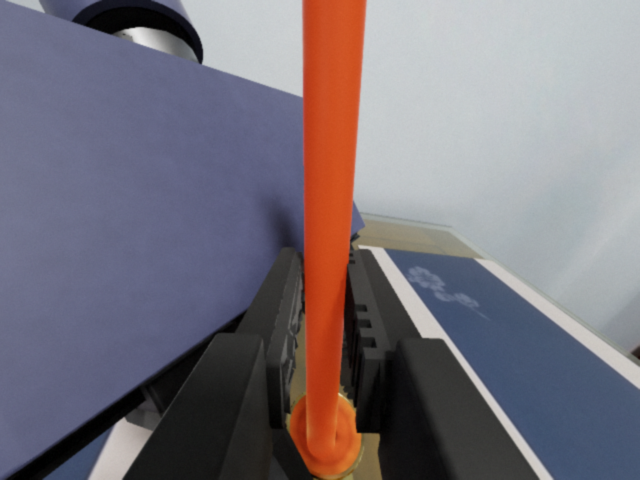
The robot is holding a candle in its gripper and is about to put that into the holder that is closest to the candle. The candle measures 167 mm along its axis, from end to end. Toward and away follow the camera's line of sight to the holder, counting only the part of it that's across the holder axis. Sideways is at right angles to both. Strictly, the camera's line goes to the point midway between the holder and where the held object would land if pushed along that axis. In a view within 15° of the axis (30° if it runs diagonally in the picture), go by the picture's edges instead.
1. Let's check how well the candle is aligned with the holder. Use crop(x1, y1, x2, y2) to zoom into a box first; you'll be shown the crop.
crop(220, 320, 380, 480)
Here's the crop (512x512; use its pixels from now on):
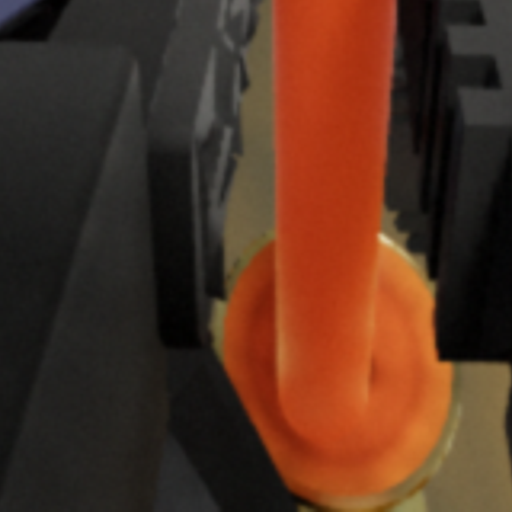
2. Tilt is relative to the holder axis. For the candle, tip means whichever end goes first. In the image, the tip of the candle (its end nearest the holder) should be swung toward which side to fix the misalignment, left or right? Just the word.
left
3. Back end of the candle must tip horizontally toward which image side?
Right
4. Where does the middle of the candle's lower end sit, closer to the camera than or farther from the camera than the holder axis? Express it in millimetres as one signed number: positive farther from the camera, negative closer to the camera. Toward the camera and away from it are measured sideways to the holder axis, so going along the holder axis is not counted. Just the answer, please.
-7
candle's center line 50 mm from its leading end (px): (330, 127)
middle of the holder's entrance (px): (339, 341)
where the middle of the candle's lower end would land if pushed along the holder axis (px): (321, 394)
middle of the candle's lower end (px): (323, 390)
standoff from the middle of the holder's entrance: 1 mm
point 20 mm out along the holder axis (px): (374, 258)
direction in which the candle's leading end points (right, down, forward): [-0.01, 0.90, 0.44]
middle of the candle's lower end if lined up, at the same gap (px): (340, 337)
